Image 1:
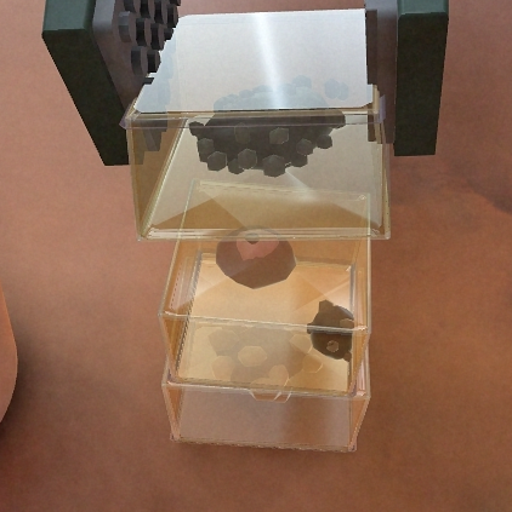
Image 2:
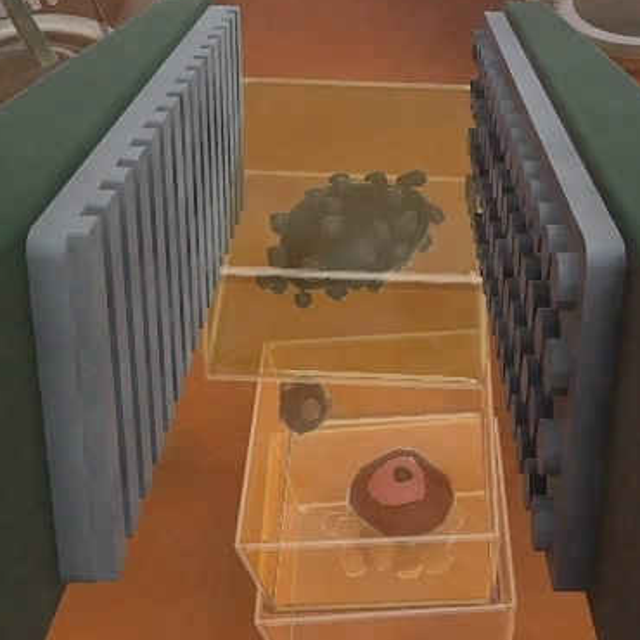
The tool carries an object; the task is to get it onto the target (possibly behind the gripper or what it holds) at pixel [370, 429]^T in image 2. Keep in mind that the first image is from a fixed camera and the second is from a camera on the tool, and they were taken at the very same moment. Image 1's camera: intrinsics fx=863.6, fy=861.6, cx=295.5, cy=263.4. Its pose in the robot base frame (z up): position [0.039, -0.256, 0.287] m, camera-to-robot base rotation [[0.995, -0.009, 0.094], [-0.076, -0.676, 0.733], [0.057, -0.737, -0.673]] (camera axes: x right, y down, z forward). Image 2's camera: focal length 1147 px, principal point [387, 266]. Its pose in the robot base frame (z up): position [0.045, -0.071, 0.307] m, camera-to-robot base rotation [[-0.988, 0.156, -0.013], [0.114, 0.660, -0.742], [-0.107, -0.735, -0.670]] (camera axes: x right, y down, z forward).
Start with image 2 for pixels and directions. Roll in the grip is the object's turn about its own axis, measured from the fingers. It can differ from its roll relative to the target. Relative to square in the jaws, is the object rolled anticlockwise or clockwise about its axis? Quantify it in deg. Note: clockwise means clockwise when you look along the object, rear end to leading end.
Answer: 1° clockwise

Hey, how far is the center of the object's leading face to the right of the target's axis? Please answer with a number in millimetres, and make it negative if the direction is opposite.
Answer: 1

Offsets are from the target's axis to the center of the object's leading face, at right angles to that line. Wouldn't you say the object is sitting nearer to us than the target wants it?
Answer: No

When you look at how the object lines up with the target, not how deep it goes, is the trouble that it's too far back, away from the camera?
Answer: Yes

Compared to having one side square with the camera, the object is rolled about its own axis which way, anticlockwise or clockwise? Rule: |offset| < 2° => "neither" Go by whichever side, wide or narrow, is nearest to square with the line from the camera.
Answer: Clockwise

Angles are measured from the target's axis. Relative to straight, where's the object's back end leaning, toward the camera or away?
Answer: It's leaning toward the camera.

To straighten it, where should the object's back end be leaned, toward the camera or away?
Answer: It should be leaned away from the camera.

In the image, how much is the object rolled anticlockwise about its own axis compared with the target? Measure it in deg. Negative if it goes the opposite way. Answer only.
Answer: -1

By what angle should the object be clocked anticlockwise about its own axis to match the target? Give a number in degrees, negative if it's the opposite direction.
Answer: 1

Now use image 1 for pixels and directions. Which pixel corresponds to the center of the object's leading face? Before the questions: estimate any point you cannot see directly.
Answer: [274, 171]

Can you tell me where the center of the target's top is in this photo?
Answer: [273, 248]

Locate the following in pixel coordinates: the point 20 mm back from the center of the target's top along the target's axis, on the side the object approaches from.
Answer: [279, 136]

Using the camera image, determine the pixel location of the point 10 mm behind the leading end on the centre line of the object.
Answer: [268, 100]

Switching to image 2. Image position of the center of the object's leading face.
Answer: [352, 272]

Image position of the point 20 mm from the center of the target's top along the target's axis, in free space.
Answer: [348, 310]

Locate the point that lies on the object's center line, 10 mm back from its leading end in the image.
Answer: [352, 209]

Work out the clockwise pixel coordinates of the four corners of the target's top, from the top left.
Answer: [261, 339], [489, 326], [502, 538], [231, 550]

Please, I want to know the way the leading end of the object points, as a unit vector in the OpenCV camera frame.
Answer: [-0.02, 0.67, 0.74]

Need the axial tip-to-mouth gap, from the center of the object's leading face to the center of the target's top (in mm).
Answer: 19

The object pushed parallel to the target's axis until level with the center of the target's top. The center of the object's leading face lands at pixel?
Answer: [372, 386]

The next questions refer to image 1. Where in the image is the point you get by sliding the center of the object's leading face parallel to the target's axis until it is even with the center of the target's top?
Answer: [269, 279]

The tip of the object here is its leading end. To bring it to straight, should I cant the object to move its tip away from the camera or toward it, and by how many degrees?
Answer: Tip away from the camera, 6°

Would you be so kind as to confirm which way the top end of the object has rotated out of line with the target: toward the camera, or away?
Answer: Away

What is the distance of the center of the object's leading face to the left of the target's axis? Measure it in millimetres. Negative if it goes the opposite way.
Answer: 0

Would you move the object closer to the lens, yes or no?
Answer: No

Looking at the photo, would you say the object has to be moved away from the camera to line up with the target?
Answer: Yes
